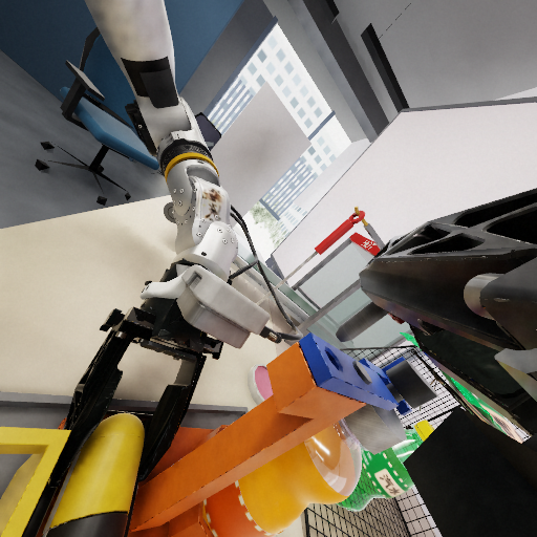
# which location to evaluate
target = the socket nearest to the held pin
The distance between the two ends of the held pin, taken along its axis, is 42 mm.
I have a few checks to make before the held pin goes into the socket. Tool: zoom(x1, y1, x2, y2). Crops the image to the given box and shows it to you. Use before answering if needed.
zoom(300, 280, 410, 390)
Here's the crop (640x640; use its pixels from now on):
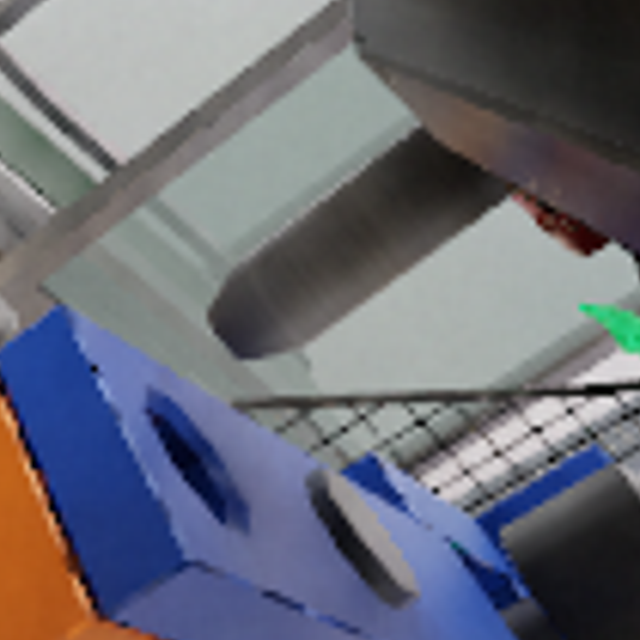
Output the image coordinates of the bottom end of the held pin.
[224, 338]
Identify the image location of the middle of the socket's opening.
[196, 458]
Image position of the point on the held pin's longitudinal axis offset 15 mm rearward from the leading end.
[393, 211]
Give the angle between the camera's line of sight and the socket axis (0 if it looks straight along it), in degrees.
75
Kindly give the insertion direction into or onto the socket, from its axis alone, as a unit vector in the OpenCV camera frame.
[-0.71, 0.66, 0.24]
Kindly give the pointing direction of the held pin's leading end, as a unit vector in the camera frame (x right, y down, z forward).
[-0.71, 0.67, 0.23]
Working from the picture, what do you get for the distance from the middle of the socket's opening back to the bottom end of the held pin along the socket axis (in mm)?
5.2
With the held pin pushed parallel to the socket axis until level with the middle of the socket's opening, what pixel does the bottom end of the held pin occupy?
[167, 379]
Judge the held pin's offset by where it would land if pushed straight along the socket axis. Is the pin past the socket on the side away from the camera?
Yes
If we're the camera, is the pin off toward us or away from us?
away from us
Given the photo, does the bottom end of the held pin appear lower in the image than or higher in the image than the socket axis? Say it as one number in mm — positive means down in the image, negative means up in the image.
-5.0
